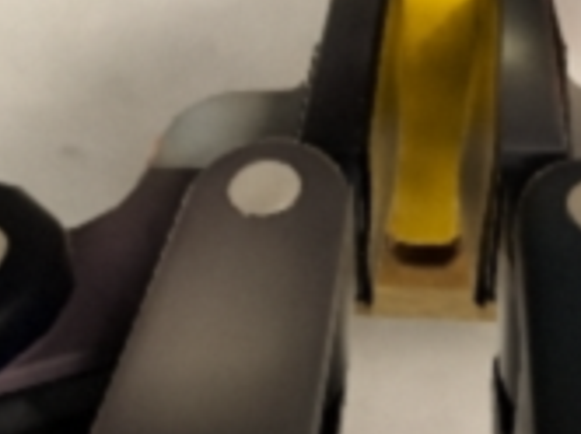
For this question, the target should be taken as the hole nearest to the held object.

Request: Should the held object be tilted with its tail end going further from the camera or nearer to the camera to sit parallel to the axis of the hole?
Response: nearer
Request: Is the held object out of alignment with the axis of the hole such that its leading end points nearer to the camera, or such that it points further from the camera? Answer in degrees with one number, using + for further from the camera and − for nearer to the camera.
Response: -11
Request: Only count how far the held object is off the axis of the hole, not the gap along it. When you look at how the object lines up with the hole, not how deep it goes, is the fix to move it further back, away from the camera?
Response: Yes
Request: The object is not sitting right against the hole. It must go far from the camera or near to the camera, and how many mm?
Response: Far from the camera, by 10 mm.
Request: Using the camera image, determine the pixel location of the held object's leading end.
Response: (424, 220)
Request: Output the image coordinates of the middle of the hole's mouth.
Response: (425, 234)
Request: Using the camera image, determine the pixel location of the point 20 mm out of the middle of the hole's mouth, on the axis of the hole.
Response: (428, 188)
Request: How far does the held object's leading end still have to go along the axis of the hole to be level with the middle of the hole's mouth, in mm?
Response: 30 mm
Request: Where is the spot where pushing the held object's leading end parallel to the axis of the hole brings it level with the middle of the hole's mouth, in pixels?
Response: (420, 287)
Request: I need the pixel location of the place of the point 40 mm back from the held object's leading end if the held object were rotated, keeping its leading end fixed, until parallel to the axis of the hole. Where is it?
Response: (433, 80)
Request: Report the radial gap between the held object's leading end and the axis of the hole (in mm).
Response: 10 mm
